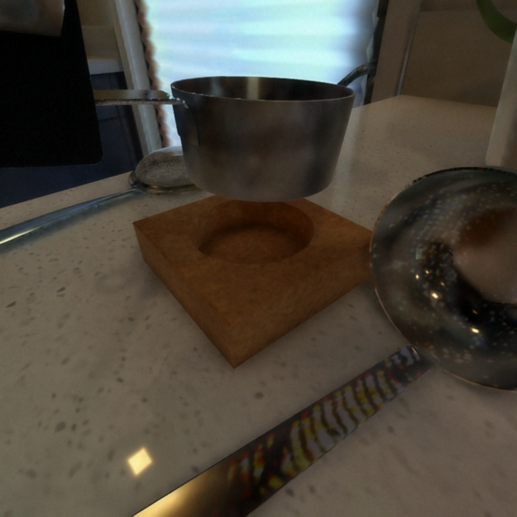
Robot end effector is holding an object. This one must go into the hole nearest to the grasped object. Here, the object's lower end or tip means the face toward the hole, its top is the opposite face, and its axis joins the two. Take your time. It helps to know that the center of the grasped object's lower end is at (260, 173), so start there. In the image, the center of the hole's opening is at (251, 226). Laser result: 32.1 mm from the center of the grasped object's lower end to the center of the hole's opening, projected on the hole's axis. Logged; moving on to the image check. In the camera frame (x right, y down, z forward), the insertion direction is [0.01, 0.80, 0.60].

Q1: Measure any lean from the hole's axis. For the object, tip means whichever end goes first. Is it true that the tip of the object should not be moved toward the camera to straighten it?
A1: Yes
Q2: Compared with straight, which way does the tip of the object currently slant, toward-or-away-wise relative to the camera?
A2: Toward the camera
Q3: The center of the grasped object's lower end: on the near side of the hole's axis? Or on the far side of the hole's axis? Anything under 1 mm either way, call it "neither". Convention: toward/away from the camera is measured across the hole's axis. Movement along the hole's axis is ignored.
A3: near side
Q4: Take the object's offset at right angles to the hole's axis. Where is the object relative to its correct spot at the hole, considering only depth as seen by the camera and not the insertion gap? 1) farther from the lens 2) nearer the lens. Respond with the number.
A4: 2
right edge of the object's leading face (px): (331, 174)
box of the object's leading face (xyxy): [186, 151, 332, 203]
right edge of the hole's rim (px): (313, 225)
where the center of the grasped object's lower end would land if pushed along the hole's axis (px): (260, 246)
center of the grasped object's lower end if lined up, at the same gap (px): (249, 157)
